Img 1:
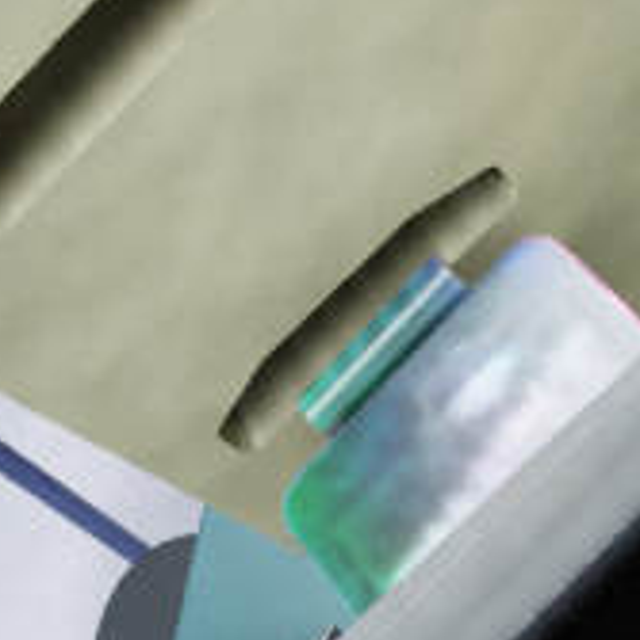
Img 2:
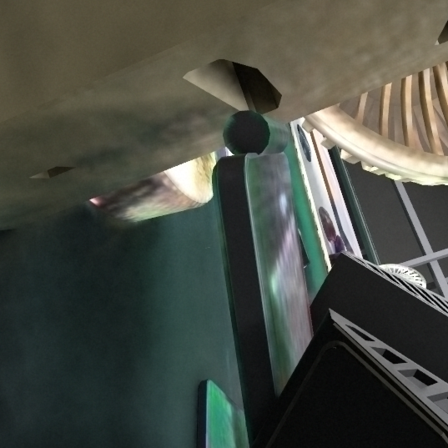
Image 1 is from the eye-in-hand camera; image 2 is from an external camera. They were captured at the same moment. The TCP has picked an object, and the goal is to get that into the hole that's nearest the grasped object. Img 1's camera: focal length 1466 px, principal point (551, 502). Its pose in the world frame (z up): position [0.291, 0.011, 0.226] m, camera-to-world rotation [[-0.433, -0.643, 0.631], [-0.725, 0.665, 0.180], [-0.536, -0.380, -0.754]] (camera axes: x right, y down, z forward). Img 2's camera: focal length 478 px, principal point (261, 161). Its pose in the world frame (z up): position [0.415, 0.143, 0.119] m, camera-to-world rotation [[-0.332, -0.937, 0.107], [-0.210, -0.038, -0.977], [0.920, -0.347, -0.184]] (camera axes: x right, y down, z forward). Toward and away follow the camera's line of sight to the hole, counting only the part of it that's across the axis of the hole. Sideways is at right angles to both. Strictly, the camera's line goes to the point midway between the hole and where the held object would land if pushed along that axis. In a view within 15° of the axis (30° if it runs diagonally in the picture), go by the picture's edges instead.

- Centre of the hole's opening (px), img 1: (359, 310)
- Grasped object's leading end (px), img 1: (372, 330)
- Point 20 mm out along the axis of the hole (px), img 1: (416, 400)
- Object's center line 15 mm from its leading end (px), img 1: (436, 402)
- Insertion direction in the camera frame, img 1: [-0.43, -0.64, 0.63]
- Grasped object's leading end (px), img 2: (257, 115)
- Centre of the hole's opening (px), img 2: (248, 93)
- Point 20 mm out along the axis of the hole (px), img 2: (280, 183)
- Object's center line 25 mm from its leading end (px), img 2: (274, 234)
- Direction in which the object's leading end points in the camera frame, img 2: [-0.14, -0.99, 0.00]
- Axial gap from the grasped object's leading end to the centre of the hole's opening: 5 mm
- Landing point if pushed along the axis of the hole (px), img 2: (249, 92)
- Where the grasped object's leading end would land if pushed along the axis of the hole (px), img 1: (359, 308)

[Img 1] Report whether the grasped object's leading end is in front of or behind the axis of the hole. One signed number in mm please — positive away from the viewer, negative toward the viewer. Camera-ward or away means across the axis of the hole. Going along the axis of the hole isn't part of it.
0

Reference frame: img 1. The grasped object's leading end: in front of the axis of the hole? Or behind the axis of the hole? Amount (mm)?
0 mm

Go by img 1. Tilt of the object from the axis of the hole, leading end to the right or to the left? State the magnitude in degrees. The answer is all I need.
7° left

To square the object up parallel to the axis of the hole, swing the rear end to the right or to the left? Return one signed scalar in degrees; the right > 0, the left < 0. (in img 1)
-7

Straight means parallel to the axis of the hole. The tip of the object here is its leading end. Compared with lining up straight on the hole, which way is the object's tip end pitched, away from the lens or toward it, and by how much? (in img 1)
Toward the lens, 11°

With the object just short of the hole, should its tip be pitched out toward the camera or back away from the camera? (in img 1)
Back away from the camera

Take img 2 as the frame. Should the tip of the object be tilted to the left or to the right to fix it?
The tip should be tilted to the left.
